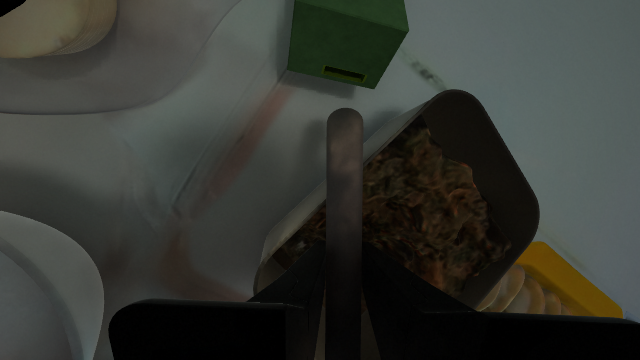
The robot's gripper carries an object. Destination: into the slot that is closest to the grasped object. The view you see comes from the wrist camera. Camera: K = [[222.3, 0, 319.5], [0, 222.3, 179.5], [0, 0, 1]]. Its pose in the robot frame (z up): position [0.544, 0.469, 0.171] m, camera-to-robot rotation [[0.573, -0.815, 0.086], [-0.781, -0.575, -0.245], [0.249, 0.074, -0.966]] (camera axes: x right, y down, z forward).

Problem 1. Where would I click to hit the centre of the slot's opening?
(344, 74)

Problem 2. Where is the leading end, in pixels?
(345, 108)

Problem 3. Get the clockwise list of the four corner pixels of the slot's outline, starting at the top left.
(325, 65), (365, 75), (361, 82), (323, 73)

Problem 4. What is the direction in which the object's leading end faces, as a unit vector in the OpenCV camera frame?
[0.05, -0.92, 0.38]

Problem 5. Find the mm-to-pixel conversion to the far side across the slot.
1.3

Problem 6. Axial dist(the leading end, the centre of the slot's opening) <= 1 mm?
No

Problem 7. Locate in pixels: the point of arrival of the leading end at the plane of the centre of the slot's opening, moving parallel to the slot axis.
(345, 77)

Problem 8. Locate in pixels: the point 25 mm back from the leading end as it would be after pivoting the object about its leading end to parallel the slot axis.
(345, 143)

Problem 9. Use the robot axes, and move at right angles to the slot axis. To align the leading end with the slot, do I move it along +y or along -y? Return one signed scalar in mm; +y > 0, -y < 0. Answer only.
2

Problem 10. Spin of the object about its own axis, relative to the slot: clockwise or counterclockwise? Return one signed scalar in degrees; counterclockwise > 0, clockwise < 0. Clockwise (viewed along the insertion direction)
19

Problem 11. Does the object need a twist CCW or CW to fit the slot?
It needs a 19° twist CW.

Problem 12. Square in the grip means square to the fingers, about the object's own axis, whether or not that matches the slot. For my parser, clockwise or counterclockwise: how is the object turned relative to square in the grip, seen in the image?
counterclockwise

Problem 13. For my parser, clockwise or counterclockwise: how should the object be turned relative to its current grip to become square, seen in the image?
clockwise

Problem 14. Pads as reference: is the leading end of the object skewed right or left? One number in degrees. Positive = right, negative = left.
1

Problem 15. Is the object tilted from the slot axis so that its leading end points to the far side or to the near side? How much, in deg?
Near side, 1°

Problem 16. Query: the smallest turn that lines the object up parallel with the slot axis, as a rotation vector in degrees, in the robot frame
[-1, 1, 0]

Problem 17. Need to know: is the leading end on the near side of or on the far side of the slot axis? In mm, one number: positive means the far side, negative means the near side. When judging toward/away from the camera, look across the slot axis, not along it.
2

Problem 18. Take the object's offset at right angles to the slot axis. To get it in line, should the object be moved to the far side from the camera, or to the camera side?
To the camera side, 2 mm.

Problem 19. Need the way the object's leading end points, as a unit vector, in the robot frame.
[0.81, 0.40, -0.42]

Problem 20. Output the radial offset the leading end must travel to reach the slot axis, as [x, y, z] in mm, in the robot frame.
[0.2, 1.7, 1.8]
